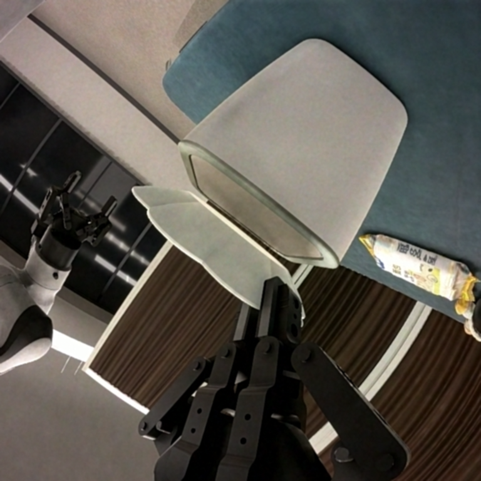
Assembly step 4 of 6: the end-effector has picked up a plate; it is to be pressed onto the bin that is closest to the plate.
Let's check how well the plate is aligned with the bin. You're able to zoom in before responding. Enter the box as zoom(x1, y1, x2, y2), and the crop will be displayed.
zoom(100, 40, 380, 320)
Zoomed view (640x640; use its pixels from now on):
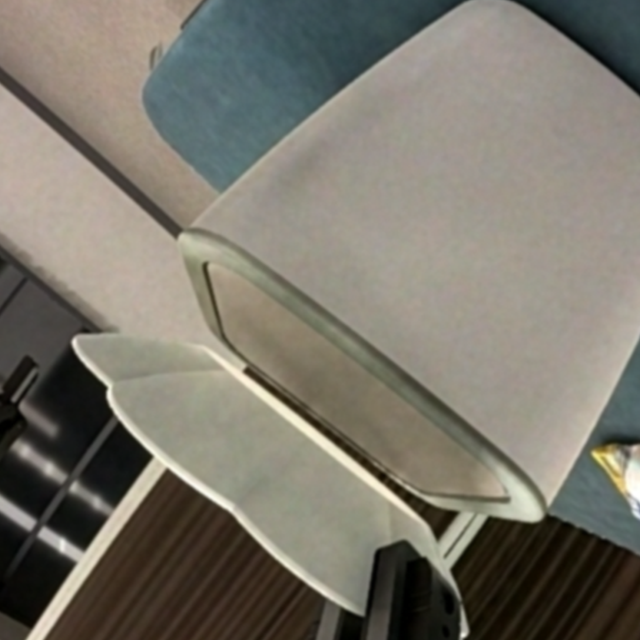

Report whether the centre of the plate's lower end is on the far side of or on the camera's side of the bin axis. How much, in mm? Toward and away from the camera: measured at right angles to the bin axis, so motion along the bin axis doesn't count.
Can't tell exactly from this view: probably between 9.0 mm to the camera's side and 3.0 mm to the far side. A closer look or another angle would help.

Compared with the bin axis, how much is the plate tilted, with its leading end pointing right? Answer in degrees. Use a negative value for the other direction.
1

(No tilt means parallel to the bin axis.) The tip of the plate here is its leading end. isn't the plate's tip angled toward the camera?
yes

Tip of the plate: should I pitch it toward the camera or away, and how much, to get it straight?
Away, 9°
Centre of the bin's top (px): (338, 403)
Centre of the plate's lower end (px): (316, 434)
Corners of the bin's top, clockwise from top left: (161, 205), (576, 531), (428, 507), (209, 337)
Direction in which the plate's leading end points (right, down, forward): [0.63, -0.78, -0.06]
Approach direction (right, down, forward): [0.60, -0.79, 0.09]
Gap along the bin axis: 15.0 mm
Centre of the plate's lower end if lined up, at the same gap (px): (313, 435)
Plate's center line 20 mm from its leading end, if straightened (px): (281, 480)
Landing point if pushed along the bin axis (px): (341, 401)
